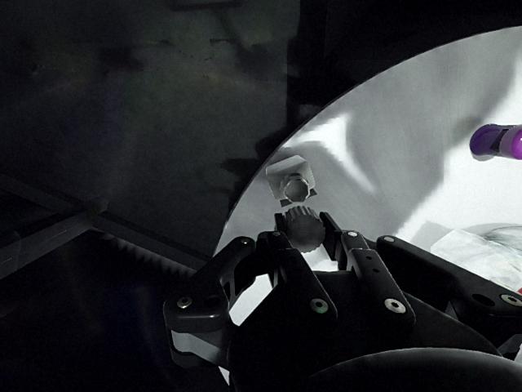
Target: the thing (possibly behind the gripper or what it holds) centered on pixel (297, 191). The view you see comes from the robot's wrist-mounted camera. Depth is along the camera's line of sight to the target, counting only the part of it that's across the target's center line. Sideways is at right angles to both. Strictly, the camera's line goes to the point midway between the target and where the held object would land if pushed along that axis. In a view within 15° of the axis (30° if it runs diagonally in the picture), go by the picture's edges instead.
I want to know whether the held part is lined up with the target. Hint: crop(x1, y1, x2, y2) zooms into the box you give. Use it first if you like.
crop(250, 140, 370, 260)
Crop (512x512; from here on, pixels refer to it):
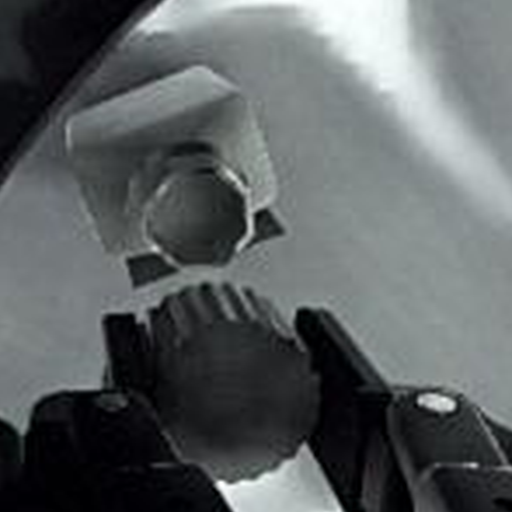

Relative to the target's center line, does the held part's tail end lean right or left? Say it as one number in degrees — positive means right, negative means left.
1

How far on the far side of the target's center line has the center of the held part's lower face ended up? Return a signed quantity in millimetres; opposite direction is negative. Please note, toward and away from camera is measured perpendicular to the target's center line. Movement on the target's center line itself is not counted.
10

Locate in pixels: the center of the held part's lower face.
(210,360)

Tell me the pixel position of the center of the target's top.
(199,221)

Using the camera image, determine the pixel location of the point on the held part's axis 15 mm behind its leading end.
(226,396)

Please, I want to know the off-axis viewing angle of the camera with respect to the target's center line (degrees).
19 degrees

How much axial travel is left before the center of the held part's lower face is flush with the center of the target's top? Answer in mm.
Unclear from this far: about 40 to 62 mm. A closer look would settle it.

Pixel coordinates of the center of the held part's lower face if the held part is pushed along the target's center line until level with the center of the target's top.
(176,274)
